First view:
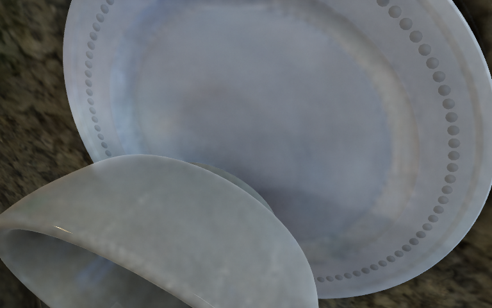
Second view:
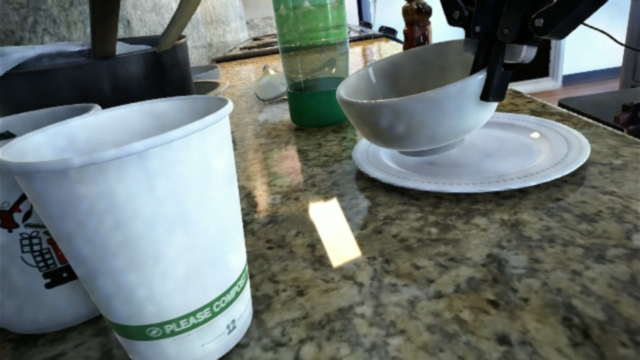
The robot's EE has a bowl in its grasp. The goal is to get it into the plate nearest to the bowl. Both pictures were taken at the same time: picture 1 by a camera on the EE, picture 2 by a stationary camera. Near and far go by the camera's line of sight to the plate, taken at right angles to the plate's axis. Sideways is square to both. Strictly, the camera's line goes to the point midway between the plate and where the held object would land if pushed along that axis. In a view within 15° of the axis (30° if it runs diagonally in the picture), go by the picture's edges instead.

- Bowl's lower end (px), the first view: [218, 209]
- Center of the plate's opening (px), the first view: [253, 149]
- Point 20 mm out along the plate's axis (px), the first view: [235, 176]
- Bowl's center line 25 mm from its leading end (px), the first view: [191, 253]
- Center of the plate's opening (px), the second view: [466, 143]
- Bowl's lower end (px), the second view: [430, 139]
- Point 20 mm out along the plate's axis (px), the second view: [465, 121]
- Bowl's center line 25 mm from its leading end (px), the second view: [425, 112]
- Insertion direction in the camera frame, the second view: [0.14, 0.91, 0.39]
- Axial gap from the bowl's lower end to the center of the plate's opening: 0.0110 m
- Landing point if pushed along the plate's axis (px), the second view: [431, 151]
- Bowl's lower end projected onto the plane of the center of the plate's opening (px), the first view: [227, 194]
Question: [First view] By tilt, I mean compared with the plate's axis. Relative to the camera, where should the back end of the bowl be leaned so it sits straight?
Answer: Toward the camera
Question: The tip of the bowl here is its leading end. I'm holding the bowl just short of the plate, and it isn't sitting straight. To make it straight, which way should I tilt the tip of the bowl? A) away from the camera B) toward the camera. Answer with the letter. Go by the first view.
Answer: A
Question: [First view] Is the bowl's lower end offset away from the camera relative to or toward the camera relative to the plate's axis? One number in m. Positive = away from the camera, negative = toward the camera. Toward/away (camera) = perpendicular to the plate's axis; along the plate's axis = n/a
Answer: 0.0329
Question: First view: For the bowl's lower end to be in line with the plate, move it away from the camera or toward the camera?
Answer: Toward
